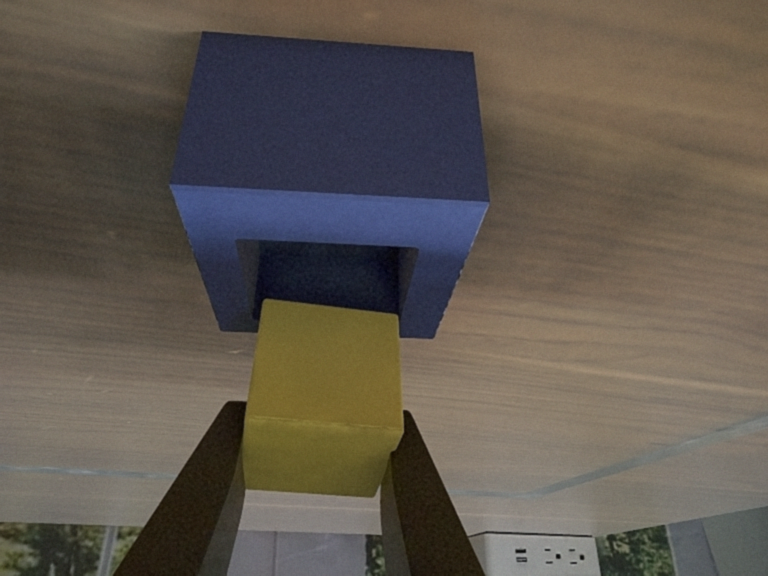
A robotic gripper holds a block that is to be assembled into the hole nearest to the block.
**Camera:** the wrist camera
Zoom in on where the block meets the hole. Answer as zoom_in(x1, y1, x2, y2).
zoom_in(130, 150, 510, 530)
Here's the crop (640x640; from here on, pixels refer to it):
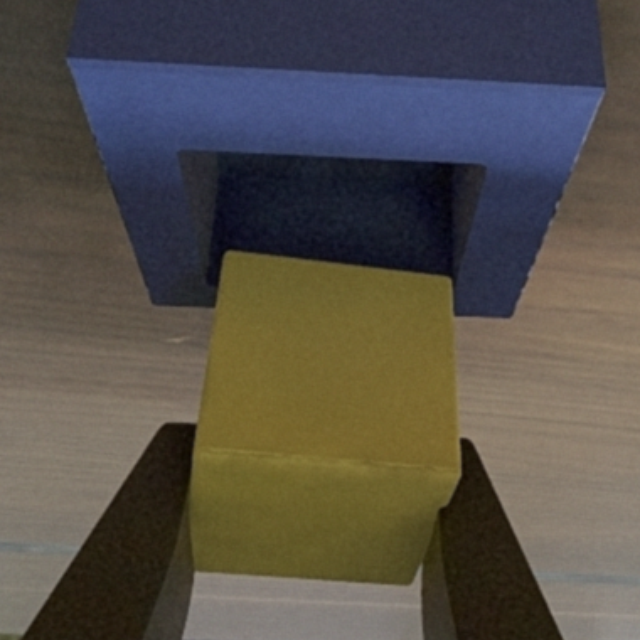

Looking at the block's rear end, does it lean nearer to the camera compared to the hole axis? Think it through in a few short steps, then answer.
If it were straight, the block would be seen about 67° from end-on
It's seen about 52° from end-on
Its rear end leans 67 - 52 = 15° nearer to the camera, so its leading end points further from the camera
Answer: Yes

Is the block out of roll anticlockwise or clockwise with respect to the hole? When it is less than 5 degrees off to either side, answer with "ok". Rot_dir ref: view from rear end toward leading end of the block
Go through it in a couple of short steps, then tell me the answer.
Across its leading end, its midline runs from (218, 318) to (429, 341)
Matched to the hole, that would run from (218, 326) to (431, 334)
So it's rolled about 7° clockwise
Answer: Clockwise

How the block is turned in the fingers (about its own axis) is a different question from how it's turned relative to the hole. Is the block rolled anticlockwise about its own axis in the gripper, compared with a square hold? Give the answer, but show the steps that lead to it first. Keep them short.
Across its leading end, its midline runs from (218, 318) to (429, 341)
Square in the fingers, that would run from (218, 324) to (431, 335)
So it's rolled about 5° clockwise
Answer: No

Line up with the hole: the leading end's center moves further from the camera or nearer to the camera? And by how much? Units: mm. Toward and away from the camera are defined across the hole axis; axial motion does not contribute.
17.4 mm nearer

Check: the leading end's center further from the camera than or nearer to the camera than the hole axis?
Further

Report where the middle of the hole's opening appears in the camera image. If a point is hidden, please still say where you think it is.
(332, 231)

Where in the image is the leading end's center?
(325, 330)

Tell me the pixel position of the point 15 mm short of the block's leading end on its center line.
(319, 443)

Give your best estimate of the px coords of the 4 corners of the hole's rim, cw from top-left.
(175, 149), (488, 164), (452, 295), (206, 286)

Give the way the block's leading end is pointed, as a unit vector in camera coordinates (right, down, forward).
[-0.02, -0.73, 0.69]

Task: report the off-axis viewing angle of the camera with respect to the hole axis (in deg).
61

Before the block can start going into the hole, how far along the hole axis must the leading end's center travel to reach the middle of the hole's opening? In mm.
3.4 mm

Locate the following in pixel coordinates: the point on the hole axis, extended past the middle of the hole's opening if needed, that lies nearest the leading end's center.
(330, 261)

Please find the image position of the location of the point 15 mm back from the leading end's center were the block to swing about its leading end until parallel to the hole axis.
(319, 457)

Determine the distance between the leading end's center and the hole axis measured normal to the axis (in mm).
17.4
